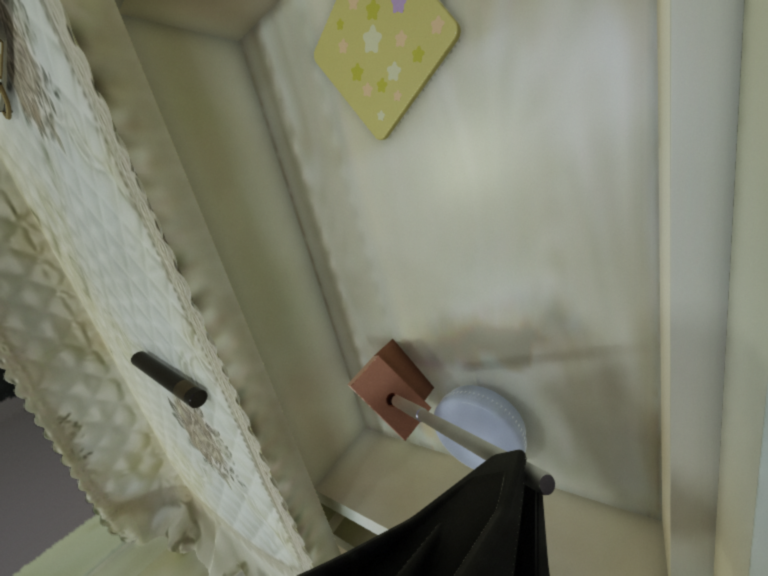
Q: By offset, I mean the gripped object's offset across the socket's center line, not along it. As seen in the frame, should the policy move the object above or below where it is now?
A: Below

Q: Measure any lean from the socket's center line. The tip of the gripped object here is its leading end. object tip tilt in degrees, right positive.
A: -4

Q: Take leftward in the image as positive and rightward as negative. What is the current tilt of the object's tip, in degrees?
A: 4°

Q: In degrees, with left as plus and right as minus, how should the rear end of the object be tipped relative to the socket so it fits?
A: +4°

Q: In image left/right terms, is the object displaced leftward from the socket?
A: Yes

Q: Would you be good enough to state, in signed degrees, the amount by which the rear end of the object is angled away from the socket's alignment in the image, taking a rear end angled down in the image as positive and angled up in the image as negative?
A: +4°

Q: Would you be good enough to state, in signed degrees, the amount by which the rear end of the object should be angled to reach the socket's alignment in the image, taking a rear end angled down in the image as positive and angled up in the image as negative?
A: -4°

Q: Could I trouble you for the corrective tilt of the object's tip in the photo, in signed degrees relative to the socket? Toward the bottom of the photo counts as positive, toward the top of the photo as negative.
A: +4°
